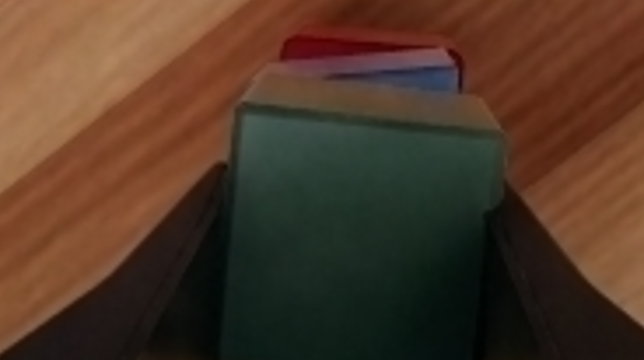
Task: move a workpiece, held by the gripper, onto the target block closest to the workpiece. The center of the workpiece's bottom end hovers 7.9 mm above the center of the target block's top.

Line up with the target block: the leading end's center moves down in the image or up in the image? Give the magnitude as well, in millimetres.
0.1 mm up
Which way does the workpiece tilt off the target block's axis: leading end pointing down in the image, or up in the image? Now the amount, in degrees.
1° up
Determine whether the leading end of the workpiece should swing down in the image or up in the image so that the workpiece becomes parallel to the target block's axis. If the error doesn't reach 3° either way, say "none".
none
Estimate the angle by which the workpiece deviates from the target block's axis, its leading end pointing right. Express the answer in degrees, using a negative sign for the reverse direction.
-1
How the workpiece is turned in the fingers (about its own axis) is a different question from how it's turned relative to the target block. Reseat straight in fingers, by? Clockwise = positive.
-6°
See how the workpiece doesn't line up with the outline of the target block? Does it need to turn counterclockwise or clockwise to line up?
counterclockwise
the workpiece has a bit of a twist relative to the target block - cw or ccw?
cw
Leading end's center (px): [359, 194]
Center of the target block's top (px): [359, 181]
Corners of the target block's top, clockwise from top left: [243, 81], [458, 64], [476, 282], [261, 296]
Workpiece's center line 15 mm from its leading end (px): [358, 222]
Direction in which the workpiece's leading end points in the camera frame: [0.05, 0.00, 1.00]
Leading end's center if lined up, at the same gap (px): [358, 193]
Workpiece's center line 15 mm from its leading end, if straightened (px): [356, 220]
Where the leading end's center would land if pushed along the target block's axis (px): [360, 182]
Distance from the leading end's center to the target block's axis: 0.2 mm
